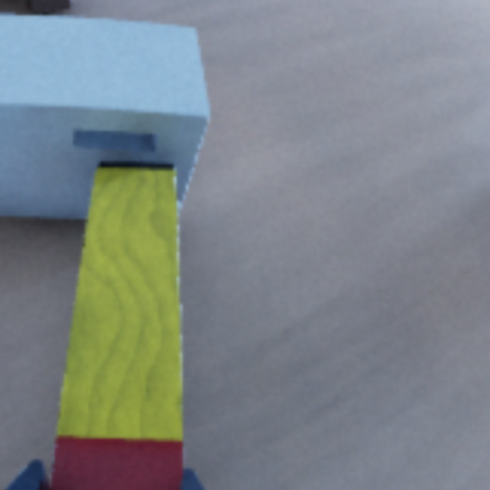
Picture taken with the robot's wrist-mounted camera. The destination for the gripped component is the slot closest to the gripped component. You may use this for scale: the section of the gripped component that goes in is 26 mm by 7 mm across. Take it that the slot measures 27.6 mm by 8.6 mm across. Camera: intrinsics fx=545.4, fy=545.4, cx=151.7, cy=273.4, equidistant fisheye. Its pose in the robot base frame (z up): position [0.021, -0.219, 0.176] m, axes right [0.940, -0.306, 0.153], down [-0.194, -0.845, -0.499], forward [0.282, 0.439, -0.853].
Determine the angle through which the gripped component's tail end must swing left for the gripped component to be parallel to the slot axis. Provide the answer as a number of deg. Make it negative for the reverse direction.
-3.6
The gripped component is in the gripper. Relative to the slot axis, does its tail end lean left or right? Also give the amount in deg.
Left, 3.6 degrees
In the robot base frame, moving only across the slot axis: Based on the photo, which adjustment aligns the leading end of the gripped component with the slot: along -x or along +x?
-x
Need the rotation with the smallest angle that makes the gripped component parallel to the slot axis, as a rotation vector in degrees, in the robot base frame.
[10, -3, 5]
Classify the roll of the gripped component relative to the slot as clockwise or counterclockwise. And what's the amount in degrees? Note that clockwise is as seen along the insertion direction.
Counterclockwise, 7.2 degrees
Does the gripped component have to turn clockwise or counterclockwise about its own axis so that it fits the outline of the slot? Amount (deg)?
Clockwise, 7.2 degrees
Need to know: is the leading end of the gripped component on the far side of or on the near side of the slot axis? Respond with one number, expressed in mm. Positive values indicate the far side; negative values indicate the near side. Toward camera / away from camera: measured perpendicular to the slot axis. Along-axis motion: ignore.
6
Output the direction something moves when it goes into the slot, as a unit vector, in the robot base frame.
[0.27, 0.96, 0.00]
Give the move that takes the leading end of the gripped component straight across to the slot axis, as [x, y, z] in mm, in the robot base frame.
[-7.3, 2.0, 5.1]
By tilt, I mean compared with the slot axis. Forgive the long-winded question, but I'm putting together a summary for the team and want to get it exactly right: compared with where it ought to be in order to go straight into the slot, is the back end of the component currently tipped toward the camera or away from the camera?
Toward
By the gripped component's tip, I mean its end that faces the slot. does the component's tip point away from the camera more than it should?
yes
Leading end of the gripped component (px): (136, 163)
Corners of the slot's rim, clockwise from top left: (73, 129), (158, 134), (154, 152), (72, 147)
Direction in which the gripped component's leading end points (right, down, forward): [0.02, -0.75, 0.66]
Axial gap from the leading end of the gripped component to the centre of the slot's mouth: 5 mm
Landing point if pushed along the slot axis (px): (136, 152)
